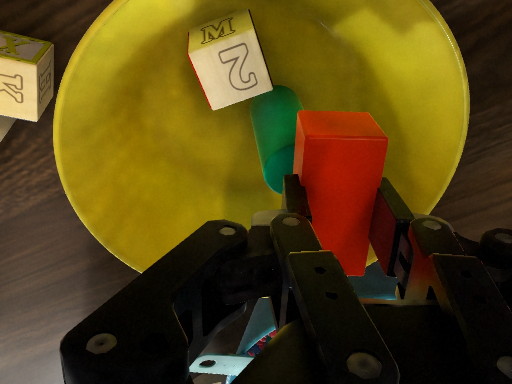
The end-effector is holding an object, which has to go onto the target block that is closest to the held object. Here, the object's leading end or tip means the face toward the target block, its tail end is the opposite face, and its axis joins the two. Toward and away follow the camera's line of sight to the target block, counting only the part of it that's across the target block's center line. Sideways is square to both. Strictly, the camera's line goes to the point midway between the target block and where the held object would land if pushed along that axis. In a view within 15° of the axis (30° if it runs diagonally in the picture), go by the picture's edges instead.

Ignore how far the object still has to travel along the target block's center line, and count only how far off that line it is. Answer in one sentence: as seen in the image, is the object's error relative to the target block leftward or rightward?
Its error is rightward.

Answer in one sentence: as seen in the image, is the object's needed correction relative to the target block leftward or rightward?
Its needed correction is leftward.

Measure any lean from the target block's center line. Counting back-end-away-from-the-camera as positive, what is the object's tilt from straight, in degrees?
-11.6 degrees

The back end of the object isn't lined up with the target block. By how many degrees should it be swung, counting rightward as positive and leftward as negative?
+2.4°

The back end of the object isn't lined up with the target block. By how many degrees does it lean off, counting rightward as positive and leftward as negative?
-2.4°

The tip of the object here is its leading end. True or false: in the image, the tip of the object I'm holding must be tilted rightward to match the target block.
False
